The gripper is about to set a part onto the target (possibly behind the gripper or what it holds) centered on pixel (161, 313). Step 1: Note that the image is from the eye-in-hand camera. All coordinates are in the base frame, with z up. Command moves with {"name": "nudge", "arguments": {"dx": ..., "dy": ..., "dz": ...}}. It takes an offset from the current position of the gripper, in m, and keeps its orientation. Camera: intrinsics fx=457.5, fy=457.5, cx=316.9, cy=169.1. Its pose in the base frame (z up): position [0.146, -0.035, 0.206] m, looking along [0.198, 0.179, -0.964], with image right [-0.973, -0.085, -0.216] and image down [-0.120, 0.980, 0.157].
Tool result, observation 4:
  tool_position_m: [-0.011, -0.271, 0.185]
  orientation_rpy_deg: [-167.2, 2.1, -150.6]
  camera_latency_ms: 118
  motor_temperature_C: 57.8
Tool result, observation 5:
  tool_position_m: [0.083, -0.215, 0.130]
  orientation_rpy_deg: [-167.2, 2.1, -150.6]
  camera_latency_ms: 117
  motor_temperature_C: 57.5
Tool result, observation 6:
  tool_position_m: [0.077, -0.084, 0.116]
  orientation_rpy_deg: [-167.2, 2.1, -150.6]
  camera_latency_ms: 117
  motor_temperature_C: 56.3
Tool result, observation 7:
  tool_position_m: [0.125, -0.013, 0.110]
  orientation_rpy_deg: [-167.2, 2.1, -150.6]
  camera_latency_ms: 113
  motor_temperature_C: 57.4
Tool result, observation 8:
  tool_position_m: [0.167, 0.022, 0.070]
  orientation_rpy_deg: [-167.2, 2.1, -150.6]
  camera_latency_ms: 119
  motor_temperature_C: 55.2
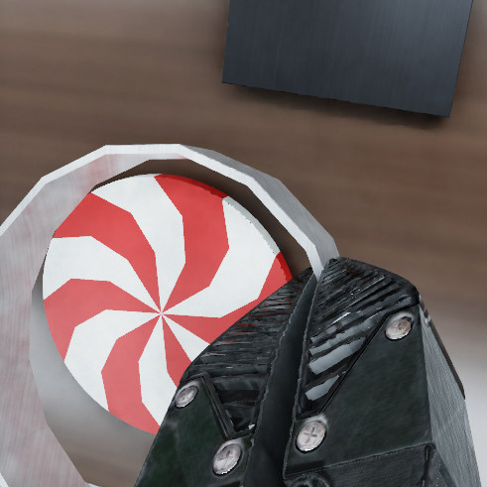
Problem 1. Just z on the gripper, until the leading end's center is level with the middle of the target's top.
{"name": "nudge", "arguments": {"dx": 0.000, "dy": 0.000, "dz": -0.040}}
